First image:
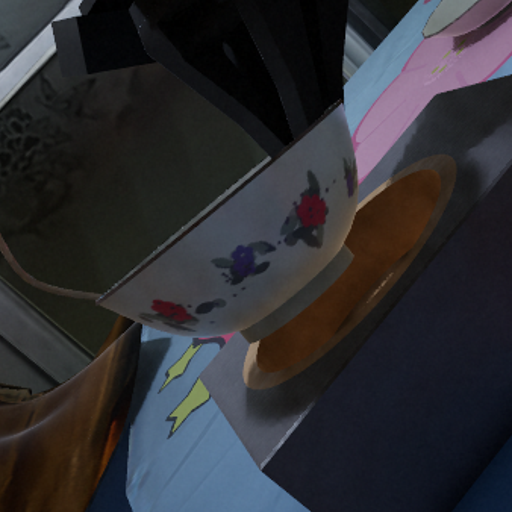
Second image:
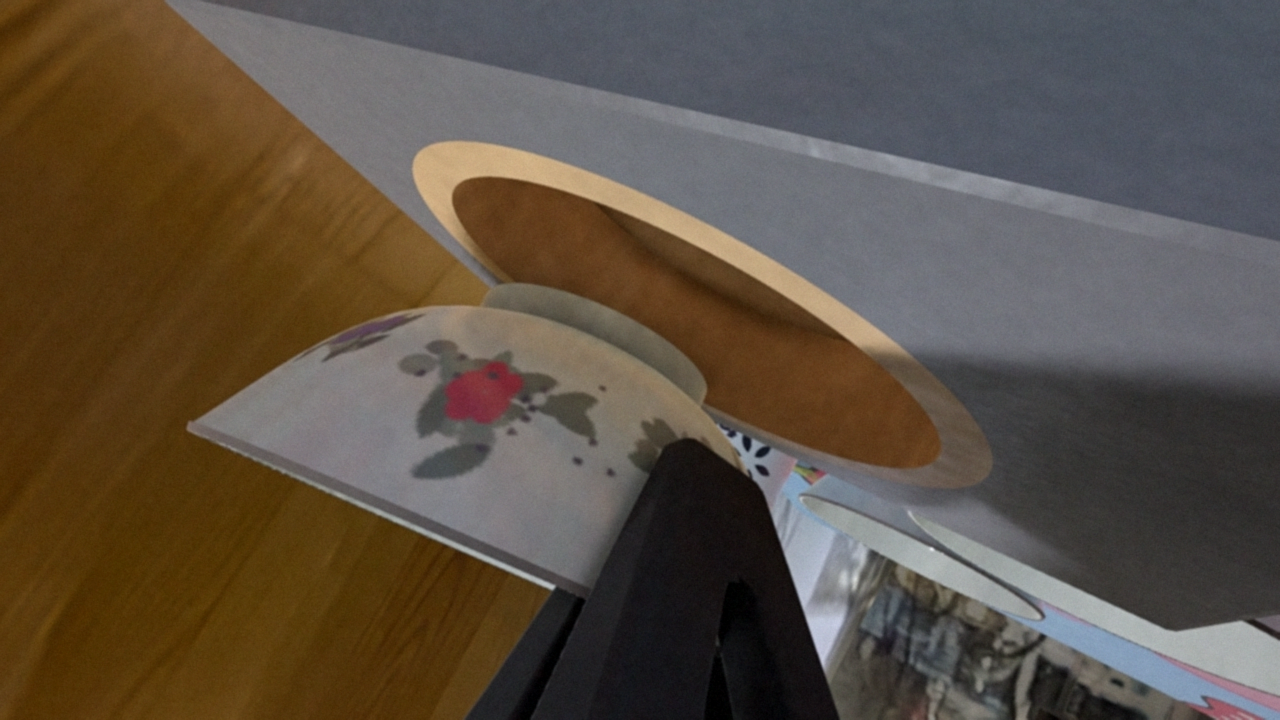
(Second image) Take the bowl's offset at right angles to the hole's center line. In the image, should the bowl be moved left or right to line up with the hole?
Right

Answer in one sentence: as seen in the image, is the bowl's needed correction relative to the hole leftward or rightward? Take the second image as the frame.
Its needed correction is rightward.

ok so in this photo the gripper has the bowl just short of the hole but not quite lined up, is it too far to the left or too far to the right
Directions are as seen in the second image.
too far to the left

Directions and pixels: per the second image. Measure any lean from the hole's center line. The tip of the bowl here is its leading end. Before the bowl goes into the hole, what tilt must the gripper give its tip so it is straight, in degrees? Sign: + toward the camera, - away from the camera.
+9°

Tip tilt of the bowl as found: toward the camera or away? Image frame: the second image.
As found, the tip is tilted 9° away from the camera.

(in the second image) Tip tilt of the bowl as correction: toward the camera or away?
As correction, the tip should be tilted 9° toward the camera.

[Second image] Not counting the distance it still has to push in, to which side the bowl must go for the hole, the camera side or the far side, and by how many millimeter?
To the camera side, 12 mm.

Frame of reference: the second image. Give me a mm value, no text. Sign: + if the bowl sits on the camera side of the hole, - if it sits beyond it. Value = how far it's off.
-12

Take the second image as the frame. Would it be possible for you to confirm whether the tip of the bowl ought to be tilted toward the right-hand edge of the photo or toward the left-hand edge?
It ought to be tilted toward the right-hand edge.
